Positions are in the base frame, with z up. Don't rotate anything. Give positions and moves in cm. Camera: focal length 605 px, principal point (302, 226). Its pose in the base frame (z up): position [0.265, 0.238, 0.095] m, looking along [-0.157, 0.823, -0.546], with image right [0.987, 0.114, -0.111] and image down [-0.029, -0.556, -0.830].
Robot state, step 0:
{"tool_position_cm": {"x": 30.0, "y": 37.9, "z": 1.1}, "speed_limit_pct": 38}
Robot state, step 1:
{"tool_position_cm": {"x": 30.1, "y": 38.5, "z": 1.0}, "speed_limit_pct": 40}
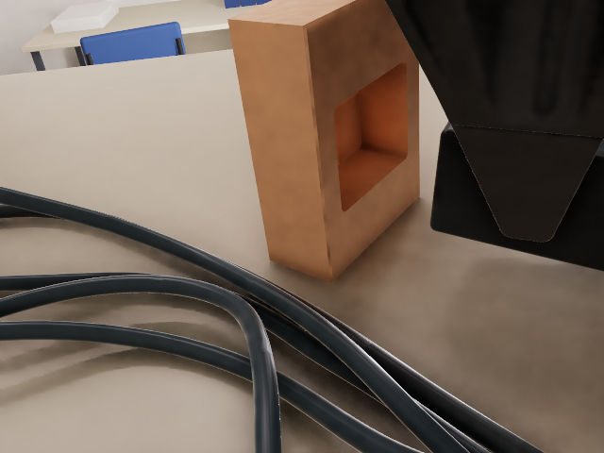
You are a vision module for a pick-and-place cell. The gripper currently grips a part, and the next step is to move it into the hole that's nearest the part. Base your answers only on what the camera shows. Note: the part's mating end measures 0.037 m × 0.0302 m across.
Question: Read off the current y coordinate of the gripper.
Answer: 38.5 cm
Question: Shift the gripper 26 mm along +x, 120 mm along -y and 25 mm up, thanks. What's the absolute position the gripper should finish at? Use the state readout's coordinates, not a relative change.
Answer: {"x": 32.7, "y": 26.5, "z": 3.5}
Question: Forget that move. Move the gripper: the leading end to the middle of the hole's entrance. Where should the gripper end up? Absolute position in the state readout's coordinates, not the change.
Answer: {"x": 28.0, "y": 39.7, "z": 1.0}
